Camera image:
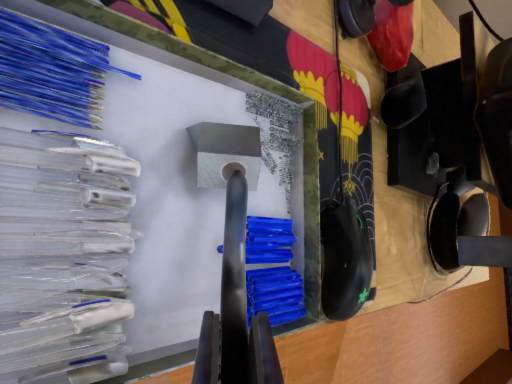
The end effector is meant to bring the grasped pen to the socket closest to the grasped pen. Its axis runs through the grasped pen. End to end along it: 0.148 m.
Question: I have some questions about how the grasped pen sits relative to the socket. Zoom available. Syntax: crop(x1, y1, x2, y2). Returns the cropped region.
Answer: crop(190, 110, 310, 230)
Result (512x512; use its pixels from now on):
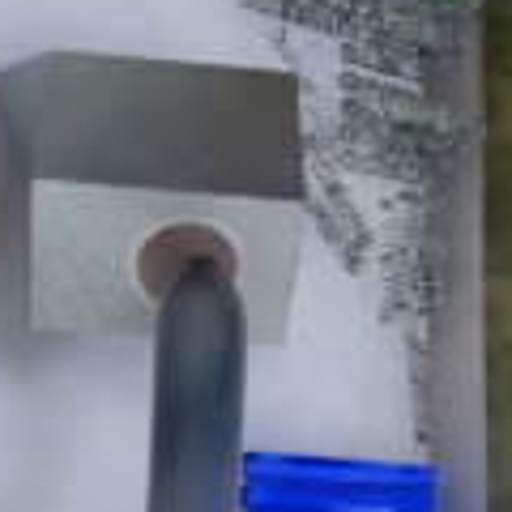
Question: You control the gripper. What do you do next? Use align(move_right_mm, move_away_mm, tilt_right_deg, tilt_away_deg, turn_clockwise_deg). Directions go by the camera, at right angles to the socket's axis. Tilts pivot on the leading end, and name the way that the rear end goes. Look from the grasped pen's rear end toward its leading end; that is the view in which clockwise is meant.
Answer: align(-2.2, 6.9, 0, -9, 0)
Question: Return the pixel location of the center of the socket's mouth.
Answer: [186, 266]
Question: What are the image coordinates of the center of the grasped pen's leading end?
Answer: [201, 267]
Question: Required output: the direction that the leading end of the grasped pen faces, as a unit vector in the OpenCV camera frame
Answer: [-0.02, -0.74, 0.67]
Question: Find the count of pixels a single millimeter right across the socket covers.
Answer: 6.5
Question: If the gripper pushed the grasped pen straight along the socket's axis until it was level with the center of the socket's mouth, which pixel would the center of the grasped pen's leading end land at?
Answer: [201, 230]
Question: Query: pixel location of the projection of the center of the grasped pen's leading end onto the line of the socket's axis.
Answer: [185, 304]
